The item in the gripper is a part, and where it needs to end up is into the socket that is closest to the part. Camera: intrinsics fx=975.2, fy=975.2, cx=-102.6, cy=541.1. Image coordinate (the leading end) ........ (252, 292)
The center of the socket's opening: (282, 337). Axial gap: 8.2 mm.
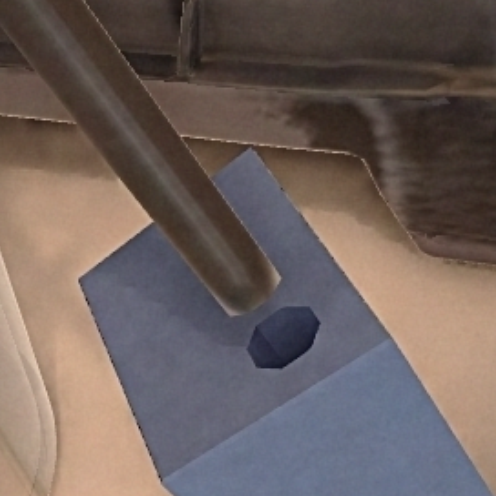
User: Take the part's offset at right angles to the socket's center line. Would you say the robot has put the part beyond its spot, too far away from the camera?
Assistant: No
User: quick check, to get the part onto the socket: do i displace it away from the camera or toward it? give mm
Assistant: away from the camera, 2 mm
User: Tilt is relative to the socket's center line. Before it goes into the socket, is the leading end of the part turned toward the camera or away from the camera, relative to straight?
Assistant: toward
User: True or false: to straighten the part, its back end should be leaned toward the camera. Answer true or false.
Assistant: true
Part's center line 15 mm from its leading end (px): (156, 157)
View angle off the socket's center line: 44.9°
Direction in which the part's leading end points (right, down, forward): [0.67, 0.58, 0.46]
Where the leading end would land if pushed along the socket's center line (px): (293, 346)
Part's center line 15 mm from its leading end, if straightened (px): (163, 175)
